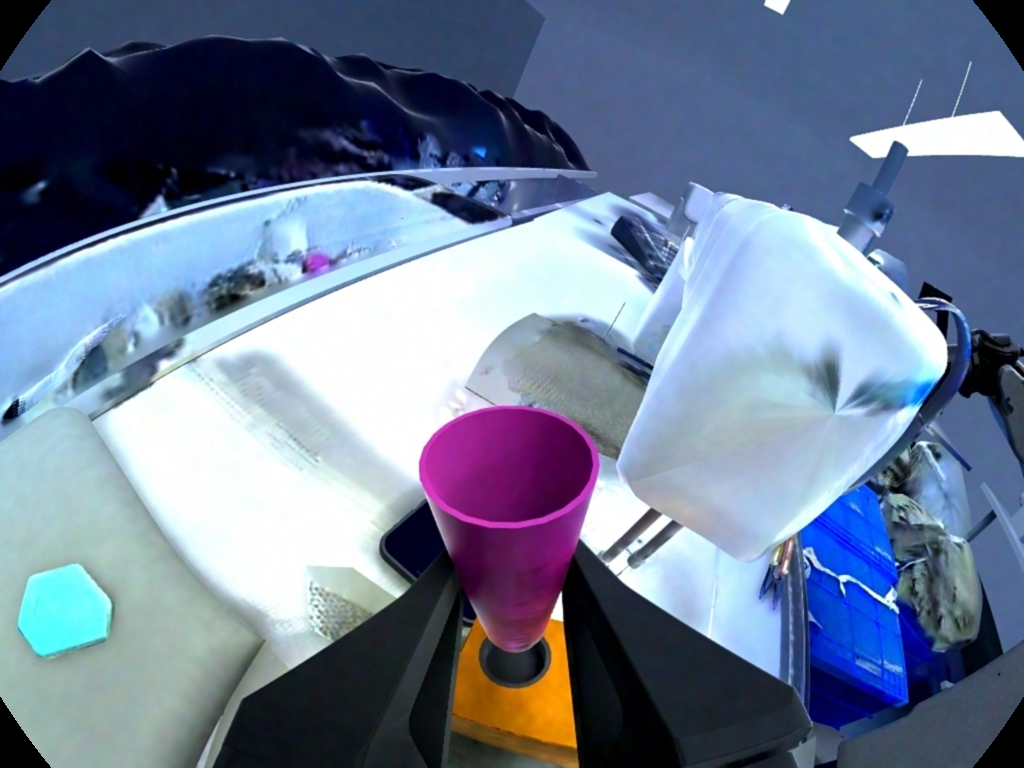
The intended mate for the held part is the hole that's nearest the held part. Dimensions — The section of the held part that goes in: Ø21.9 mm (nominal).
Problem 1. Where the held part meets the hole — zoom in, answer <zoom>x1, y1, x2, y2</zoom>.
<zoom>390, 460, 640, 710</zoom>
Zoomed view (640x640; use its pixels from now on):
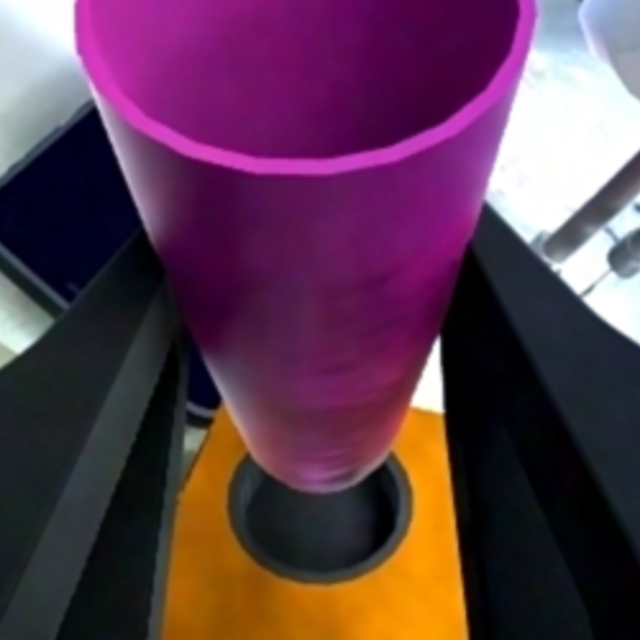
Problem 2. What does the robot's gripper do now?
It's lined up and straight, so slide it straight in.
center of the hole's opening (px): [320, 501]
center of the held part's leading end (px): [320, 438]
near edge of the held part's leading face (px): [318, 496]
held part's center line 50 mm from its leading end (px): [315, 243]
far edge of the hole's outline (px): [322, 432]
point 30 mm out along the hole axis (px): [322, 429]
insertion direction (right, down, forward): [0.00, 0.85, 0.53]
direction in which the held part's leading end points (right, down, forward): [0.02, 0.85, 0.53]
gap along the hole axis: 2.77 cm
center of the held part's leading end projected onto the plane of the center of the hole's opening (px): [318, 503]
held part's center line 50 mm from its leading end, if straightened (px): [325, 246]
